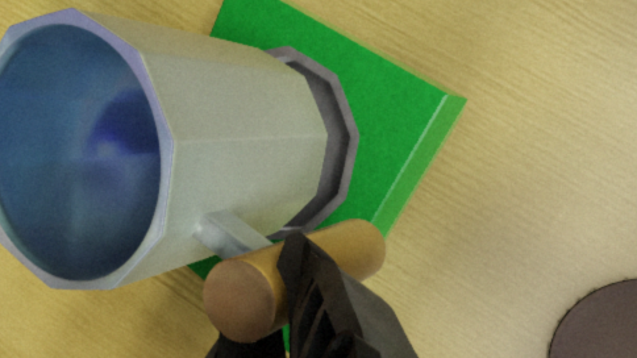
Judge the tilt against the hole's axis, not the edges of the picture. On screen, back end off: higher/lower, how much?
Lower, 2°

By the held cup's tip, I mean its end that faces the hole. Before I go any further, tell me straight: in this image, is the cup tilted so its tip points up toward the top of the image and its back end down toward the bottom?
Yes

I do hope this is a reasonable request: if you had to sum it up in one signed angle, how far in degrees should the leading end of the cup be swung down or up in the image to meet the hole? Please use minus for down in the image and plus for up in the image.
-2°

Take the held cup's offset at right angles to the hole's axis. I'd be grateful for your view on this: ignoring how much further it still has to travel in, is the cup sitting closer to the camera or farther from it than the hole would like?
closer

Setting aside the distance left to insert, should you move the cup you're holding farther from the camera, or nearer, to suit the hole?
Farther

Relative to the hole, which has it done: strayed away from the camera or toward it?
toward

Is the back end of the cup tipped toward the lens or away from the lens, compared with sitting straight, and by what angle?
Toward the lens, 4°

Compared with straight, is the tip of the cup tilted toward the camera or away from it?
The tip is tilted 4° away from the camera.
